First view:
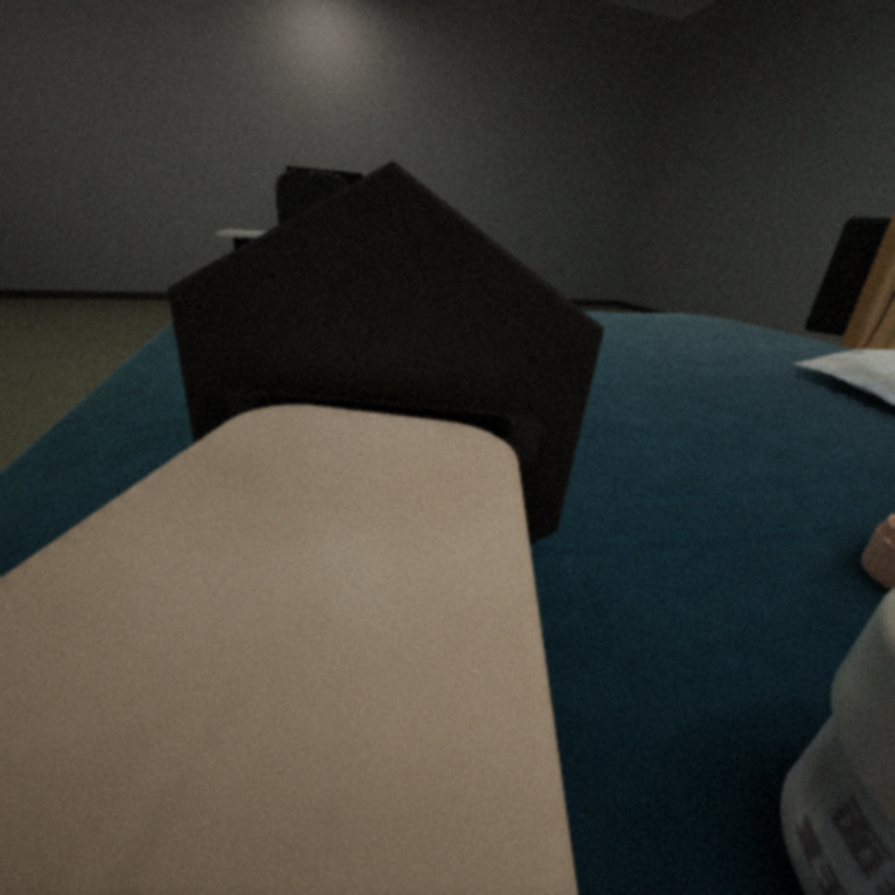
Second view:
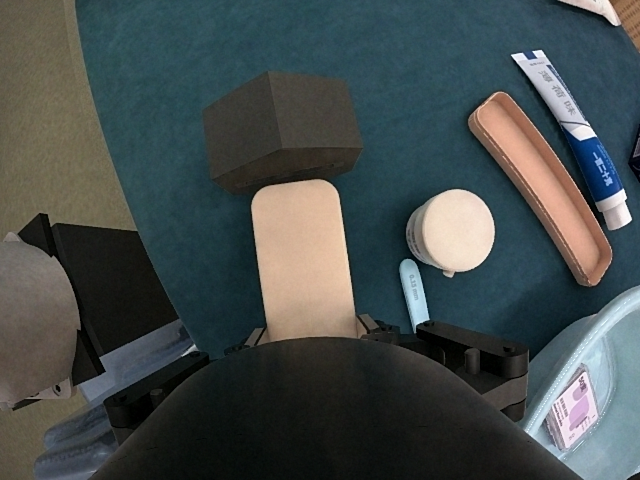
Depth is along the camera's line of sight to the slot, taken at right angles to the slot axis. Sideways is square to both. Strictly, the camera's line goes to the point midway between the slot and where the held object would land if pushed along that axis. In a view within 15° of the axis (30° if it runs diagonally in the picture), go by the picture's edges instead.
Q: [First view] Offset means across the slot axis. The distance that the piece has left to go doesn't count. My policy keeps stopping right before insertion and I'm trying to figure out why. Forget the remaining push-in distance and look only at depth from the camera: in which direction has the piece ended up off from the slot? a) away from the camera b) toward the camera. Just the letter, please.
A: b

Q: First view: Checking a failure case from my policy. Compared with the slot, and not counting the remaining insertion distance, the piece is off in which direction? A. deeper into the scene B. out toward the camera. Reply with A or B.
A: B

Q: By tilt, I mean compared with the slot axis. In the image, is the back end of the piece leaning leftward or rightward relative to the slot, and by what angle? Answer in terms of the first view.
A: Leftward, 4°

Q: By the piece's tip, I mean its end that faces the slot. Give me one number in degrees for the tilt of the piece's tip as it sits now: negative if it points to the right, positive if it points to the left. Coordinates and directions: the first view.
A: -4°
